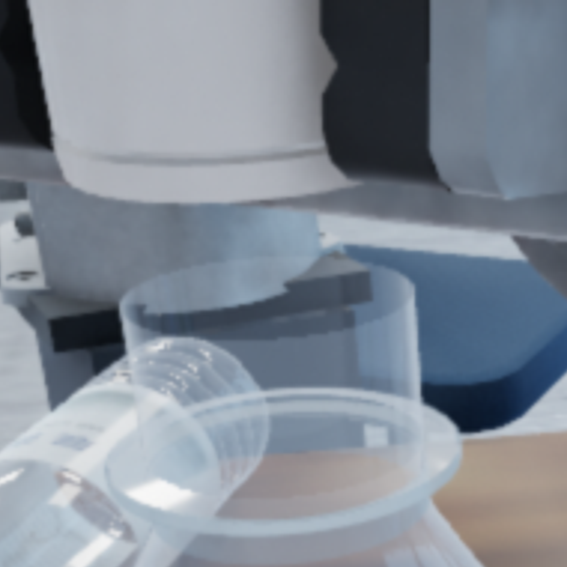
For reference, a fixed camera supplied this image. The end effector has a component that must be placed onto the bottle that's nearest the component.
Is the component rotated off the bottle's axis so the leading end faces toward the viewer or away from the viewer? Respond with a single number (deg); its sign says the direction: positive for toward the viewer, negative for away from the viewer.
-1

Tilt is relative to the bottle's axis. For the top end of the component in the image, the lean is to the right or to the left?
left

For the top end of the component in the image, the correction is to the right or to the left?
right

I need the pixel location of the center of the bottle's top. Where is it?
[287, 441]

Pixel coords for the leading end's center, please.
[249, 157]

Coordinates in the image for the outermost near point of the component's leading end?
[254, 201]

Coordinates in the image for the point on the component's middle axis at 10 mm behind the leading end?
[231, 38]

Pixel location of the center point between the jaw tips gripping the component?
[147, 53]

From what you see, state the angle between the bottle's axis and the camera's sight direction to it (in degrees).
68°

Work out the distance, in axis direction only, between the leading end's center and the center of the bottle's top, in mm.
27 mm

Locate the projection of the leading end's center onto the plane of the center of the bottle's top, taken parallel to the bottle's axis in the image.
[282, 441]

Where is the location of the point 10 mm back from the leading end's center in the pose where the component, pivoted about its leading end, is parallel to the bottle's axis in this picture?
[235, 37]
